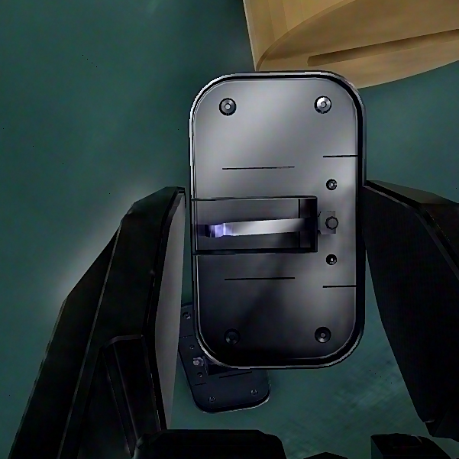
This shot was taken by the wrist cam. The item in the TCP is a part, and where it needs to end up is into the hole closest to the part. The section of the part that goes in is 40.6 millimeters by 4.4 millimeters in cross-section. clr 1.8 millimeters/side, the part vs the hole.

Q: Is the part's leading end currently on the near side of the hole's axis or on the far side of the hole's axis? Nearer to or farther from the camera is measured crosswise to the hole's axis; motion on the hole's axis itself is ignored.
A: Near side

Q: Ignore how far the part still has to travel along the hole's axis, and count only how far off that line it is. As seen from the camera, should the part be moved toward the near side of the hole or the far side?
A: far

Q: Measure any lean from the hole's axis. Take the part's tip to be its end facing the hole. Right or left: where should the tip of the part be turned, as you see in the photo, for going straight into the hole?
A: left

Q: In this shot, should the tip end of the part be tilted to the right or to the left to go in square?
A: It should be tilted to the left.

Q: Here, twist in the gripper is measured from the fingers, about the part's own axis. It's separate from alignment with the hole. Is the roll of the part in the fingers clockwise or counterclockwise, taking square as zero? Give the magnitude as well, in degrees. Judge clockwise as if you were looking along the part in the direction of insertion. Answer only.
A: Clockwise, 1.7°

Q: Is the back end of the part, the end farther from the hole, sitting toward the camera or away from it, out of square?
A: Away from it

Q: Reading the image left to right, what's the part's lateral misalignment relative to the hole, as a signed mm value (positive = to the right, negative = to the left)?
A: -28 mm

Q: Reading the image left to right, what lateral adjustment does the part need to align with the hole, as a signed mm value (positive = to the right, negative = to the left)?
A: +28 mm

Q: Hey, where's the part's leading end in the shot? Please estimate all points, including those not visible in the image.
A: (275, 72)

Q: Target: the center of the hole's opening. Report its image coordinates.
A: (397, 45)

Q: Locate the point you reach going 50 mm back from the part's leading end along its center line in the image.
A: (277, 287)

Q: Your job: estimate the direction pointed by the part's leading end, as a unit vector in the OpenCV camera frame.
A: [-0.02, -1.00, -0.09]

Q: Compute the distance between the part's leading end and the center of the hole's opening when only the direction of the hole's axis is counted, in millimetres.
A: 4 mm

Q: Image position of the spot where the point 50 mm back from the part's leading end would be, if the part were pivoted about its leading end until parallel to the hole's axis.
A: (312, 289)

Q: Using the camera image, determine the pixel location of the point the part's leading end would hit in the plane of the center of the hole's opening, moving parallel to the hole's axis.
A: (272, 56)
